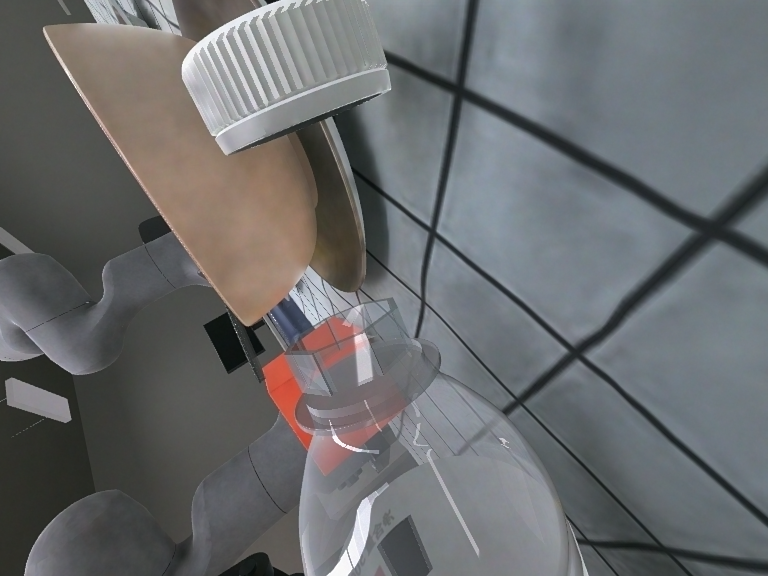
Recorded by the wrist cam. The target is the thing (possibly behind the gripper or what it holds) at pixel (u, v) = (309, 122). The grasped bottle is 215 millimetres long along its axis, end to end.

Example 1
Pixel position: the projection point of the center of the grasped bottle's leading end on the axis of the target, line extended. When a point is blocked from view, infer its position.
(380, 293)
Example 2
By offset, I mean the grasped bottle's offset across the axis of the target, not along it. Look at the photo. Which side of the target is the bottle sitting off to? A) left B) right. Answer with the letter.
A
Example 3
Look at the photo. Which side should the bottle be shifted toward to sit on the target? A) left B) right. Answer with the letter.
B
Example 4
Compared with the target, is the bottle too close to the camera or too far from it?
Too close
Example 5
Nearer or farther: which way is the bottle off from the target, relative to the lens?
Nearer
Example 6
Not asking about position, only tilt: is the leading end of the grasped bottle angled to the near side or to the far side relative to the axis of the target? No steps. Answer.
far side
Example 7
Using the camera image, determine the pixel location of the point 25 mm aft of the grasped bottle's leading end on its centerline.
(388, 428)
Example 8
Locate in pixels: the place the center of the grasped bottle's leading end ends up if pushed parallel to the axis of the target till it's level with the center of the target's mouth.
(251, 144)
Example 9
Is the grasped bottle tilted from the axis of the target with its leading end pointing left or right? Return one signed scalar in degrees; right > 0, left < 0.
1
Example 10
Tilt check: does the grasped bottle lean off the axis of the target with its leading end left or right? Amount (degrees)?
right, 1 degree
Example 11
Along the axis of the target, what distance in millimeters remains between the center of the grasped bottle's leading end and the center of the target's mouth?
35 mm
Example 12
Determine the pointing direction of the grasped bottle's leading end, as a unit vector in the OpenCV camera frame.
[-0.37, -0.91, -0.19]
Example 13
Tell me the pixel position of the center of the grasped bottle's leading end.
(342, 323)
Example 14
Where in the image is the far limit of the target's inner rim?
(305, 127)
